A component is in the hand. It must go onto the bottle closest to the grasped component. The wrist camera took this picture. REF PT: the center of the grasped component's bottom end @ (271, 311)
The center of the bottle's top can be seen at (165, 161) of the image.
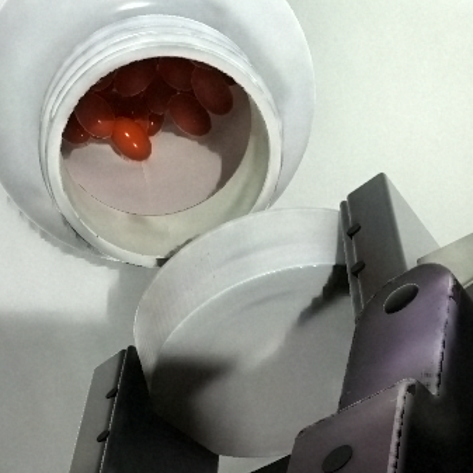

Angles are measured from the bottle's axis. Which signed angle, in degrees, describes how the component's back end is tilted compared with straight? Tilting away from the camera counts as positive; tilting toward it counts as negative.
+20°

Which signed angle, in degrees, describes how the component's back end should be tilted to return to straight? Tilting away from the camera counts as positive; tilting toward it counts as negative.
-20°

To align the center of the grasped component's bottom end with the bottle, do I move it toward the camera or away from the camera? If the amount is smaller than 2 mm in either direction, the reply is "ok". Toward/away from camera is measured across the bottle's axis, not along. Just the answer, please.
toward

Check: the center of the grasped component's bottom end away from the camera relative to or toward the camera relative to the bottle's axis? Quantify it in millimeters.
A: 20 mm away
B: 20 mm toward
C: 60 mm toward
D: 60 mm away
A
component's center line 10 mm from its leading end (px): (289, 363)
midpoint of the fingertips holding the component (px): (277, 320)
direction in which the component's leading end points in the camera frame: [-0.23, -0.72, 0.65]

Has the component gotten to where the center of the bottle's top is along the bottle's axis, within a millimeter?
no
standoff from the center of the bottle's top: 18 mm
